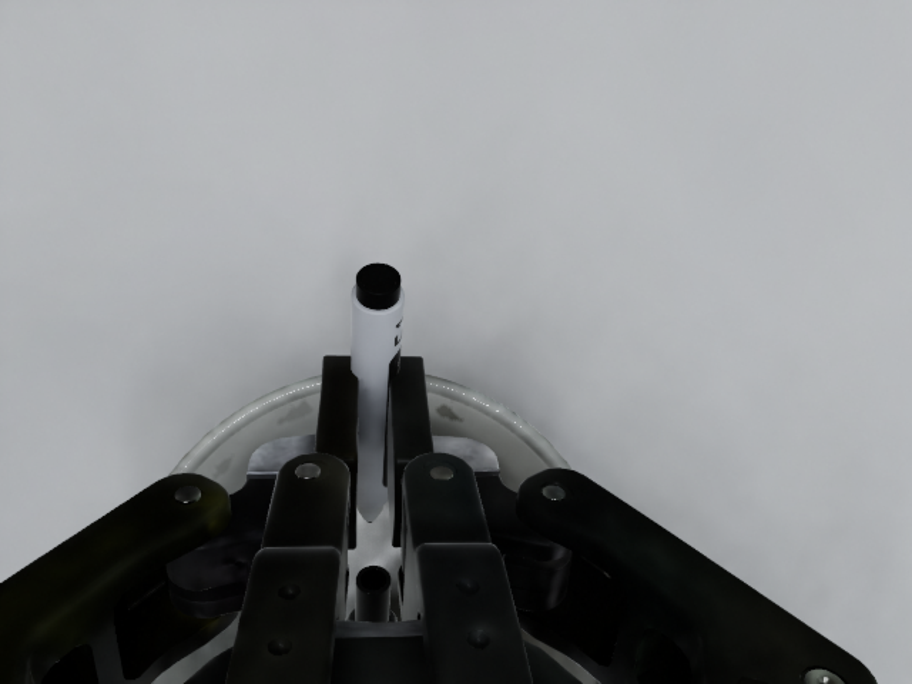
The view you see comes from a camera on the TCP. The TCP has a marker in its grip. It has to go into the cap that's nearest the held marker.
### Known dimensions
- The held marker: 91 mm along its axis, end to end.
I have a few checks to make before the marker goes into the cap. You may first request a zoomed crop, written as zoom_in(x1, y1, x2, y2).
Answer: zoom_in(210, 374, 520, 684)
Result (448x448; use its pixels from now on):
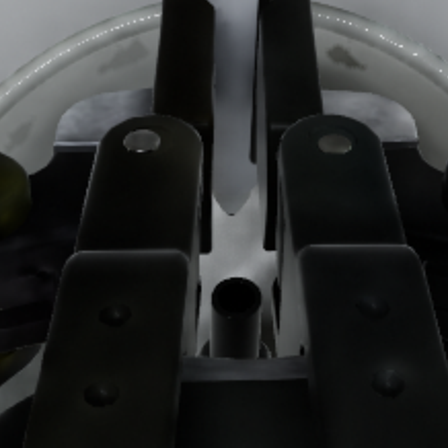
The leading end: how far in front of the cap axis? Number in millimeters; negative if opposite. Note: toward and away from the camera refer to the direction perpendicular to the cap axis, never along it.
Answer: 5
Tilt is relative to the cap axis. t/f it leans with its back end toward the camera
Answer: true
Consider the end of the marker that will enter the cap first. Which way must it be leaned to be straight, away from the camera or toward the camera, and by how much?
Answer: Toward the camera, 12°
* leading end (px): [230, 214]
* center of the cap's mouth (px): [236, 297]
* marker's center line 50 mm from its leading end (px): [237, 53]
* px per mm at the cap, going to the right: 5.1
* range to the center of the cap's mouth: 26.0 cm
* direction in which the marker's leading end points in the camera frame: [-0.09, 0.64, 0.76]
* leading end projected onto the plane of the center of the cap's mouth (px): [227, 318]
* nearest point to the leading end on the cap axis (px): [240, 193]
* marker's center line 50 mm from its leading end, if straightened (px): [237, 3]
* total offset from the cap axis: 5 mm
